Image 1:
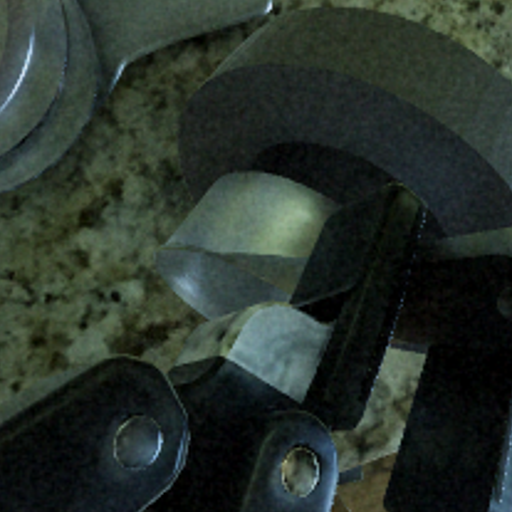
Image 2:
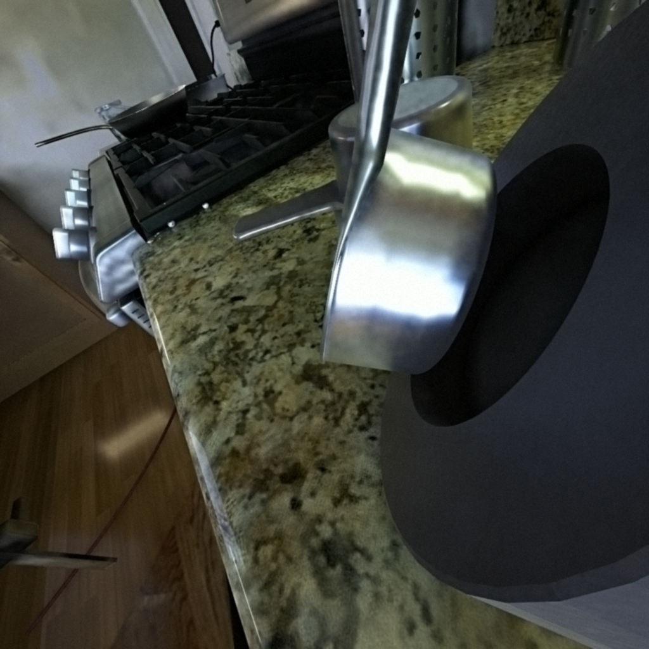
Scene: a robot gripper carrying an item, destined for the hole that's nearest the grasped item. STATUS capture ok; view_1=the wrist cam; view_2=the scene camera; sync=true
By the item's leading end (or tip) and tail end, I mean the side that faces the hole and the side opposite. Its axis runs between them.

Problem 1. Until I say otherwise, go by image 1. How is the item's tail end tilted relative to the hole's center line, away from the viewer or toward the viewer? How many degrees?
9° away
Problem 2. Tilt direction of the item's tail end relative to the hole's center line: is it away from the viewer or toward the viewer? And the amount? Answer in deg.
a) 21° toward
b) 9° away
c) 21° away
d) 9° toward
b
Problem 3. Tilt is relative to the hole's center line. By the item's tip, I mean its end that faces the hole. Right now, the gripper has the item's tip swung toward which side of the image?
Left
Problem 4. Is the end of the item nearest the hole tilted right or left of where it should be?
left
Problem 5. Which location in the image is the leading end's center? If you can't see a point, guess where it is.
(304, 232)
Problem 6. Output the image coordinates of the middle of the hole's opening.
(341, 230)
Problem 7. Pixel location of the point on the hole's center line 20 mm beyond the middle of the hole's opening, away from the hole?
(307, 288)
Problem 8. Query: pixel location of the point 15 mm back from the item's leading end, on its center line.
(277, 280)
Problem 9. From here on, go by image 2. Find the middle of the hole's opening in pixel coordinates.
(471, 294)
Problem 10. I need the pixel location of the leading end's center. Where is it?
(442, 273)
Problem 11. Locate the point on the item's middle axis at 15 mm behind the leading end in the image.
(385, 261)
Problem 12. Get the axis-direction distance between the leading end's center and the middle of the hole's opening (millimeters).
6
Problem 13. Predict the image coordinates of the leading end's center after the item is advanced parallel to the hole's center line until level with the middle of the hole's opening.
(464, 282)
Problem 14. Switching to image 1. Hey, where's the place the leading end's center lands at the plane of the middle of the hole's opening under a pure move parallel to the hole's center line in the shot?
(315, 215)
